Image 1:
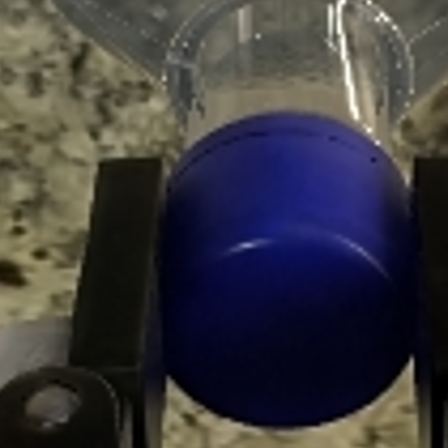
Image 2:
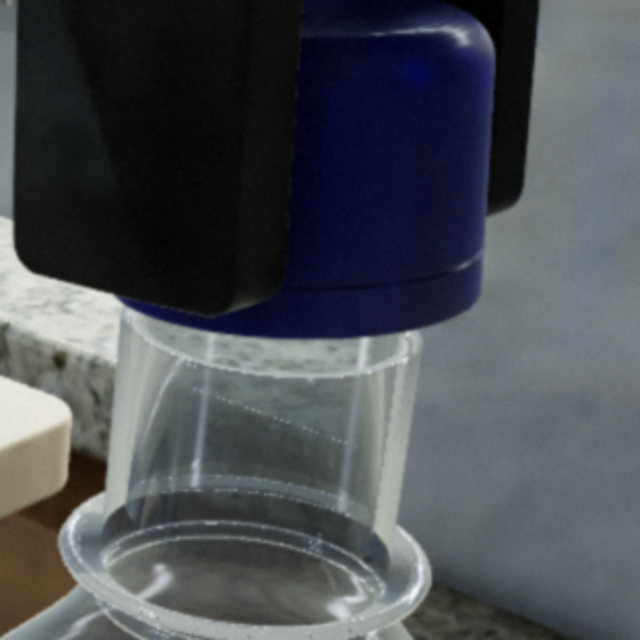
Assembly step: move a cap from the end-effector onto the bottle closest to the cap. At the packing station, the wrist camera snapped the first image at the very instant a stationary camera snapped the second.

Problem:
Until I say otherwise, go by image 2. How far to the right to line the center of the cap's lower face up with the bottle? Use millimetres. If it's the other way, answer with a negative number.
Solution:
-1.3
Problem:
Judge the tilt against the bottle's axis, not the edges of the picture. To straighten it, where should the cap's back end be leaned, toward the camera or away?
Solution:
It should be leaned toward the camera.
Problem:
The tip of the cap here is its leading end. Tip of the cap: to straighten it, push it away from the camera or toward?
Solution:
Away
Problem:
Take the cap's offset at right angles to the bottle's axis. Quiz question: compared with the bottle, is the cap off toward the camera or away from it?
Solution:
Toward it
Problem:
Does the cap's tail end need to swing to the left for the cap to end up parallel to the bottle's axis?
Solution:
No
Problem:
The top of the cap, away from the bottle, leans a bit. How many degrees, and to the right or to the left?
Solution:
4° to the left
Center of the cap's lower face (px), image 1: (285, 219)
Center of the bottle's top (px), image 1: (289, 184)
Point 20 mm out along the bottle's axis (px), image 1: (289, 299)
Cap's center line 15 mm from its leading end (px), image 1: (284, 298)
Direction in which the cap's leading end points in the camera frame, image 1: [-0.02, -0.52, 0.85]
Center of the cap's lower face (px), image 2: (291, 286)
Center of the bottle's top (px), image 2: (270, 327)
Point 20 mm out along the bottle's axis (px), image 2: (298, 89)
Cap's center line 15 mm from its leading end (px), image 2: (300, 102)
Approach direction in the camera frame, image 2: [-0.06, 0.89, 0.44]
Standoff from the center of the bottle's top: 4.2 mm
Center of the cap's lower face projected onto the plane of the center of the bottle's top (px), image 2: (286, 334)
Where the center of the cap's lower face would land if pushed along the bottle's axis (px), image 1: (285, 196)
